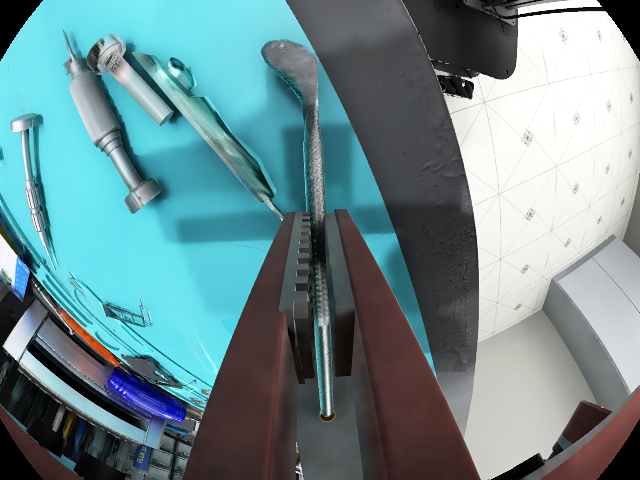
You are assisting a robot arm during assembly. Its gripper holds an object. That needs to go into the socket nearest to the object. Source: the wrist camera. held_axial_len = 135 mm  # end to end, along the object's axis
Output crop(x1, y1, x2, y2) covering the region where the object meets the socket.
crop(280, 340, 380, 440)
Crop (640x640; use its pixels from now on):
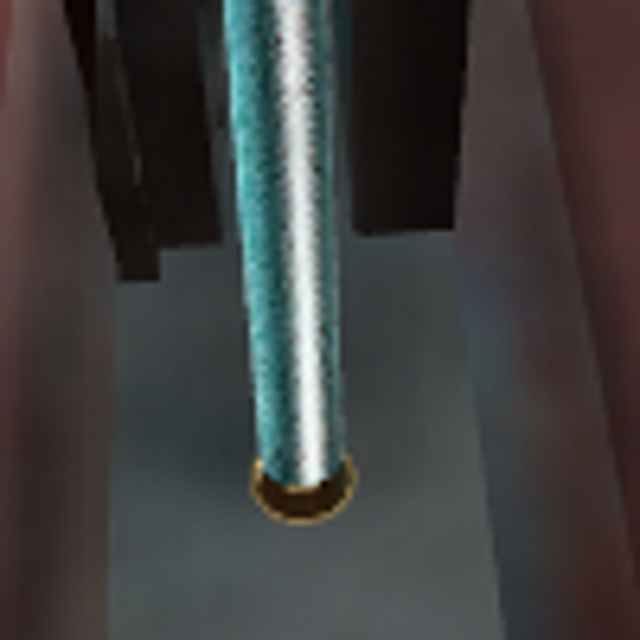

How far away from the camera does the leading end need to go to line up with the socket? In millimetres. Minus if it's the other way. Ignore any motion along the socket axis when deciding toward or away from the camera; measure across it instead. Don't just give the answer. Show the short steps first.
Leading end at [301, 461], socket at [302, 478]
Gap along the axis ≈ 1.3 mm
Pushed straight in, it lands at [301, 467]
Its miss has a component of 10.6 px away from the camera
Scale that way ≈ 13.63 px/mm
Offset = 10.6 / 13.63 = 0.8 mm
Answer: -0.8

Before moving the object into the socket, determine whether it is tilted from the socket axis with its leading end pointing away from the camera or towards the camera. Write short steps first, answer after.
Leading end at [301, 461]
30 mm back along its center line: [283, 125]
If it were straight, that would be at [304, 290]
The difference has a component of 181.7 px away from the camera
At about 16.56 px/mm, that's 181.7 / 16.56 = 11.0 mm
Its rear end leans asin(11.0 / 30) = 22° that way, so its leading end points towards the camera
Answer: towards

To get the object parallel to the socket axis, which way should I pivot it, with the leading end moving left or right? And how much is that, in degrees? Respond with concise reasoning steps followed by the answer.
Leading end at [301, 461]
30 mm back along its center line: [283, 125]
If it were straight, that would be at [304, 290]
The difference has a component of 24.1 px left
At about 19.35 px/mm, that's 24.1 / 19.35 = 1.2 mm
Its rear end leans asin(1.2 / 30) = 2° that way, so its leading end points right
Answer: left, 2 degrees
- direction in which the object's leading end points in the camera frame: [0.05, 0.98, 0.21]
